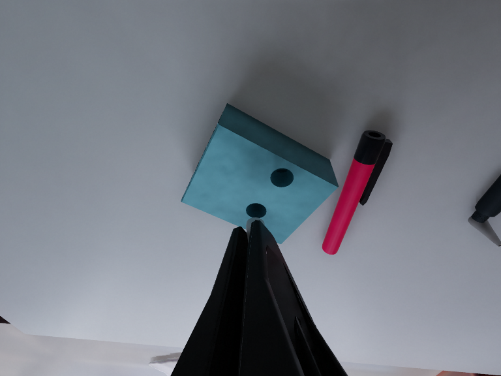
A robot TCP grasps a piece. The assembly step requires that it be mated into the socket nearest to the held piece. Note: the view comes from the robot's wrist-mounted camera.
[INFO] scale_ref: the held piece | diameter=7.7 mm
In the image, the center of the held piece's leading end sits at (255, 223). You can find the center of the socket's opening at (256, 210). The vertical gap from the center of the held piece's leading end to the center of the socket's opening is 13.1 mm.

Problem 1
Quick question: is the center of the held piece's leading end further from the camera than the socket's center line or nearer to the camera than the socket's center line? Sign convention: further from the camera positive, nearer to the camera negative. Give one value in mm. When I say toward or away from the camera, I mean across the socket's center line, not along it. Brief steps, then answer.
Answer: Leading end at (255, 223), socket at (256, 210)
Gap along the axis ≈ 13.1 mm
Pushed straight in, it lands at (257, 203)
Its miss has a component of 7.7 px nearer to the camera
Scale that way ≈ 1.57 px/mm
Offset = 7.7 / 1.57 = 4.9 mm
Answer: -4.9
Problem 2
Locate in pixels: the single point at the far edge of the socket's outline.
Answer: (255, 218)
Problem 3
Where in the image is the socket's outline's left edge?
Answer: (245, 210)
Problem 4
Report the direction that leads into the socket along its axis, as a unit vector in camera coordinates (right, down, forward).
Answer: [0.08, -0.61, 0.79]
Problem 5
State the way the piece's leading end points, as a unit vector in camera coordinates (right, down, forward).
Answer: [0.07, -0.63, 0.77]
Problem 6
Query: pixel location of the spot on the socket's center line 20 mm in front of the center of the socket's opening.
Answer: (253, 244)
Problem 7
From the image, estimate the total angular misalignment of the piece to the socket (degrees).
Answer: 2°
